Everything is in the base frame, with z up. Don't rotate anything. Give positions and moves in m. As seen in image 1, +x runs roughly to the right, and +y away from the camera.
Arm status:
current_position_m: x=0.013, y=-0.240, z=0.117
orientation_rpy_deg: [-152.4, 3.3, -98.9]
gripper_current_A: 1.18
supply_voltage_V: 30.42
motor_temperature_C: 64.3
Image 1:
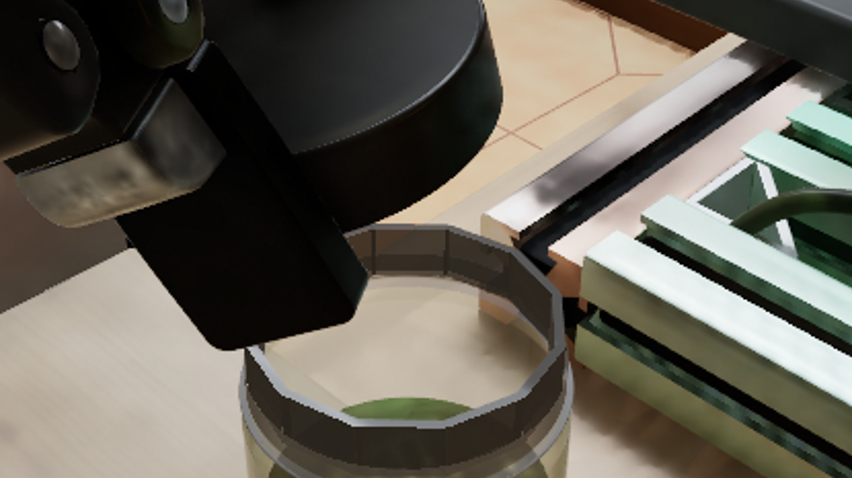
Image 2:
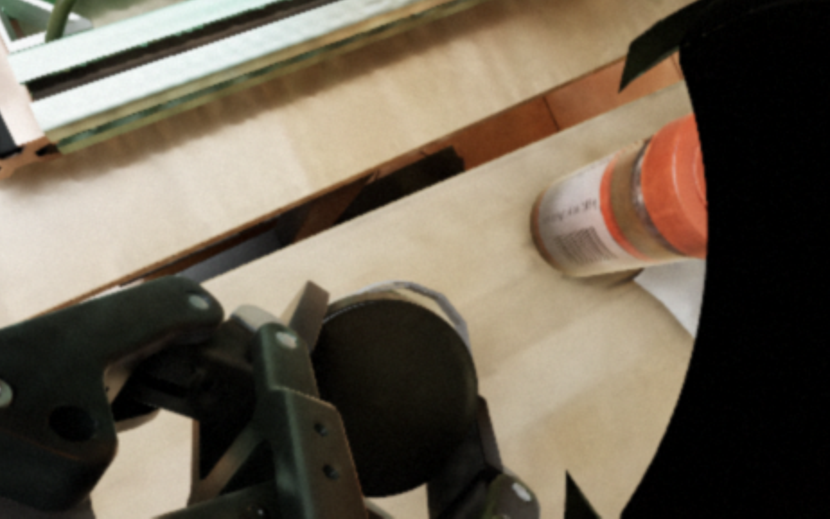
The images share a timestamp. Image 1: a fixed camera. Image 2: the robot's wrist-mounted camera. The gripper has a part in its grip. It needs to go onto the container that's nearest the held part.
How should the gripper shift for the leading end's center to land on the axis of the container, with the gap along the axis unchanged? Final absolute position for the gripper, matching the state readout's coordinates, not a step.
x=0.026, y=-0.250, z=0.117
